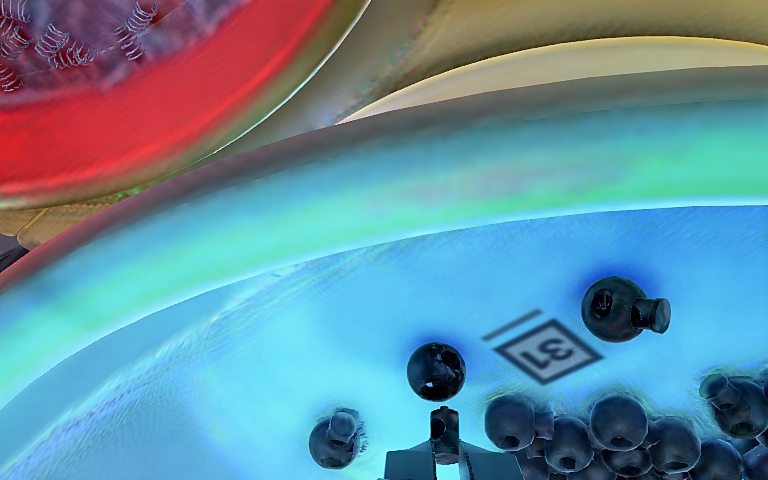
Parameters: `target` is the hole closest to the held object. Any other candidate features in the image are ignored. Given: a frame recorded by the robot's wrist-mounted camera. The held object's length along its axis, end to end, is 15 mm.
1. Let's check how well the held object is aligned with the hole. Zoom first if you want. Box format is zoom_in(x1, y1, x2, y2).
zoom_in(390, 340, 530, 480)
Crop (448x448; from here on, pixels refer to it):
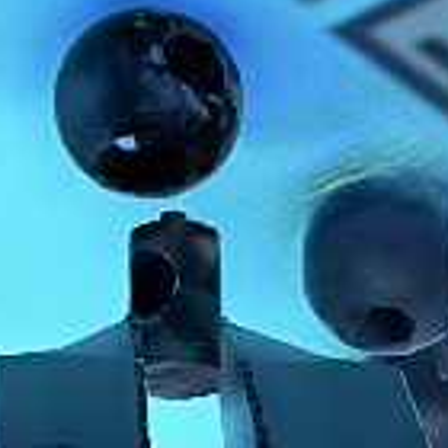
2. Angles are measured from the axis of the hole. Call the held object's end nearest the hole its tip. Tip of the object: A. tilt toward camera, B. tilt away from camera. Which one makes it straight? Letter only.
B
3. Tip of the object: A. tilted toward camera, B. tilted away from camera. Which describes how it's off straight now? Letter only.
A
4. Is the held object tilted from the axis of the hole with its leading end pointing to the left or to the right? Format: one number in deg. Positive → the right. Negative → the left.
-2
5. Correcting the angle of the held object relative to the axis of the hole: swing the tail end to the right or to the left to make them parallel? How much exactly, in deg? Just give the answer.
left, 2 degrees
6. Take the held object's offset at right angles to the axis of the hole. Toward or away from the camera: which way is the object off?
Toward the camera
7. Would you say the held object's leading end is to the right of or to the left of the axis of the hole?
right
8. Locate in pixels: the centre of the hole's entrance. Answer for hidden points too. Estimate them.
(146, 164)
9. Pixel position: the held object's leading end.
(173, 215)
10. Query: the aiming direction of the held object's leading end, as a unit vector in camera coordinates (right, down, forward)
[0.03, -0.81, 0.58]
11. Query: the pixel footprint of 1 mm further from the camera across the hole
6.1
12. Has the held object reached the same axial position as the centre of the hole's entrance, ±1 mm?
no
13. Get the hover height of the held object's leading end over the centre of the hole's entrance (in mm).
7.5 mm
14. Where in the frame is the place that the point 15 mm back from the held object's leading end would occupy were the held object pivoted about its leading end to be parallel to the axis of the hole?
(170, 364)
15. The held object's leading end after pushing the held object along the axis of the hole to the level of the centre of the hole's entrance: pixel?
(175, 145)
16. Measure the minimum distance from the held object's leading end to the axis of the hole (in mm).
4.1 mm
